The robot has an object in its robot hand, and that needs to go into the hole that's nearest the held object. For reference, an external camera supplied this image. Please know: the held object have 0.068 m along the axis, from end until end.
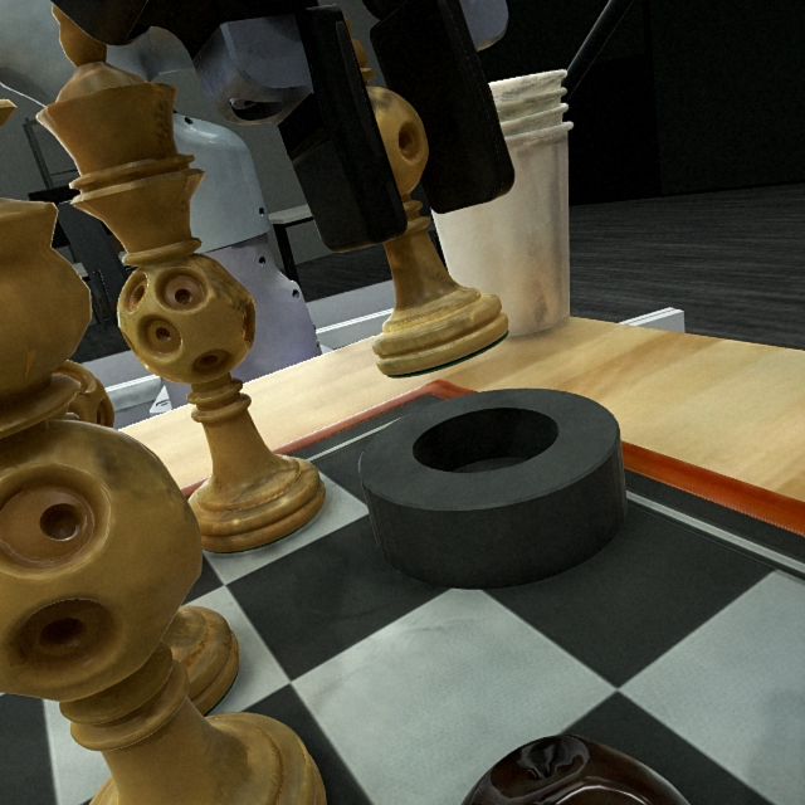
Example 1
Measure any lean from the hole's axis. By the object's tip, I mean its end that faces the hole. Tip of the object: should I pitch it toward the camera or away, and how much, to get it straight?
Away, 5°
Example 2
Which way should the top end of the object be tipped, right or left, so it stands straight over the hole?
It should be tipped right.
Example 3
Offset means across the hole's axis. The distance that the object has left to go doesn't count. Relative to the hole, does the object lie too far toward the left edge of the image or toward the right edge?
It lies too far toward the left edge.
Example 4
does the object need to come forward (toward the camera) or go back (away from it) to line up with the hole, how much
back, 1.9 mm
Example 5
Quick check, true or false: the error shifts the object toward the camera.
True
